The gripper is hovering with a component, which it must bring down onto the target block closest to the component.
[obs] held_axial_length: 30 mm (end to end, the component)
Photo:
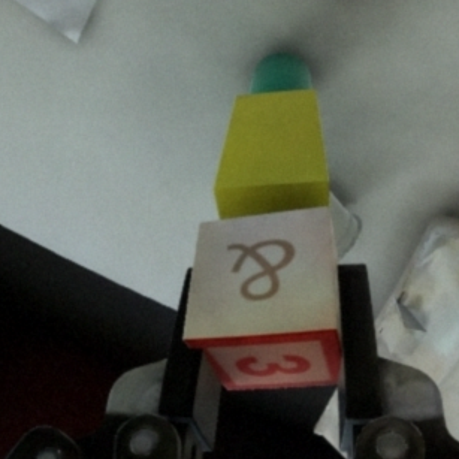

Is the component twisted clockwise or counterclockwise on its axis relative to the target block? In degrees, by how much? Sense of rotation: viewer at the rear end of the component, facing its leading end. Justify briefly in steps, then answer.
Across its leading end, its midline runs from [217, 258] to [336, 245]
Matched to the target block, that would run from [216, 254] to [336, 248]
So it's rolled about 6° counterclockwise
=> 6° counterclockwise
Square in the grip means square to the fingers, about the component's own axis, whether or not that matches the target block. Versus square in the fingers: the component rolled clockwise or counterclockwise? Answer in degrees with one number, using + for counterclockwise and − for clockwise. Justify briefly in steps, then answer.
Across its leading end, its midline runs from [217, 258] to [336, 245]
Square in the fingers, that would run from [216, 253] to [336, 249]
So it's rolled about 8° counterclockwise
=> +8
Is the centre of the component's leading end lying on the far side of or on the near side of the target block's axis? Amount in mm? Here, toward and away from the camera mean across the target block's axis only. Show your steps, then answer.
Leading end at [275, 251], target block at [275, 230]
Gap along the axis ≈ 8.0 mm
Pushed straight on, it lands at [276, 231]
Its miss has a component of 0.9 px to the far side
Scale that way ≈ 2.98 px/mm
Offset = 0.9 / 2.98 = 0.3 mm
=> 0.3 mm to the far side
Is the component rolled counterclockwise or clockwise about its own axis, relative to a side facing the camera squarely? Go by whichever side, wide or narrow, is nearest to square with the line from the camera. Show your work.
Across its leading end, its midline runs from [217, 258] to [336, 245]
Square to the camera, that would run from [215, 250] to [336, 252]
So it's rolled about 12° counterclockwise
=> counterclockwise
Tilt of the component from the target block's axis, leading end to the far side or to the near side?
near side
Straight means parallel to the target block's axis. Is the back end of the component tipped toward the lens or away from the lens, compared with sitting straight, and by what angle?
Away from the lens, 12°
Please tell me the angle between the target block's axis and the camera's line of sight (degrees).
39
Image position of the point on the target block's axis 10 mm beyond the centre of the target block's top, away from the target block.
[274, 256]
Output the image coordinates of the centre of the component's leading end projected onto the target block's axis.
[275, 250]
